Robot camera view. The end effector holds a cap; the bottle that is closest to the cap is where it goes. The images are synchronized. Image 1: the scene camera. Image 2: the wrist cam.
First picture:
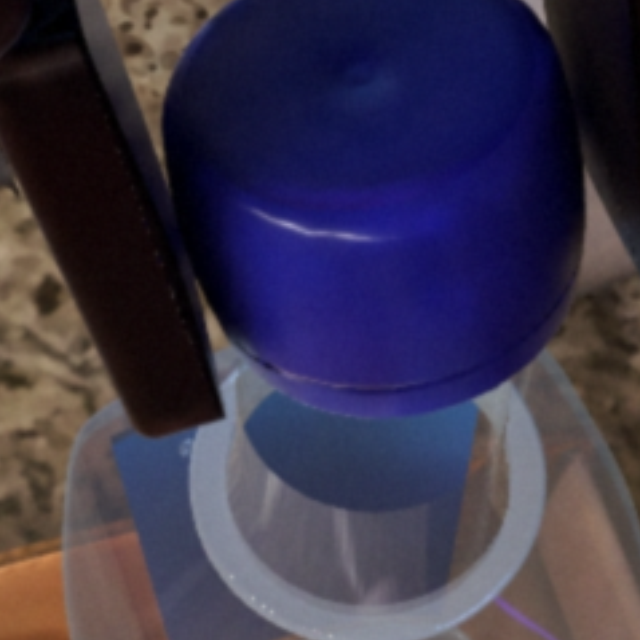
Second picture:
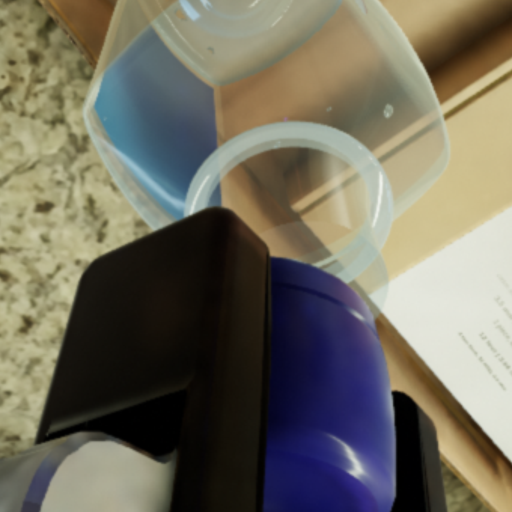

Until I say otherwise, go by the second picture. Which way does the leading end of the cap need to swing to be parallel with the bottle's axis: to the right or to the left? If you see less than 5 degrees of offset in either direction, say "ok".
left
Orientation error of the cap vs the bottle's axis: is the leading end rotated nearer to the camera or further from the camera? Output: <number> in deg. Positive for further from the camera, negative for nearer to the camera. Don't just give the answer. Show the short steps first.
If it were straight, the cap would be seen about 42° from end-on
It's seen about 54° from end-on
Its tail end leans 54 - 42 = 12° further from the camera, so its leading end points nearer to the camera
Answer: -12
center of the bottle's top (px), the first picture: (374, 384)
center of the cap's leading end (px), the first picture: (399, 270)
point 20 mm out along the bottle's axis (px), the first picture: (380, 262)
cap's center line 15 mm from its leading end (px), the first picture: (372, 144)
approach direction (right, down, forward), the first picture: [-0.10, 0.46, 0.88]
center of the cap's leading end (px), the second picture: (255, 331)
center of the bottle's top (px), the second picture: (305, 291)
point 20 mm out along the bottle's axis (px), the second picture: (331, 408)
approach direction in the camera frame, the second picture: [-0.01, -0.44, 0.90]
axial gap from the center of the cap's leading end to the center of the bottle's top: 6.8 mm
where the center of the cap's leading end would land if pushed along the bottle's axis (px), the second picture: (251, 296)
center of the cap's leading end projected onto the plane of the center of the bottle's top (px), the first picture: (396, 310)
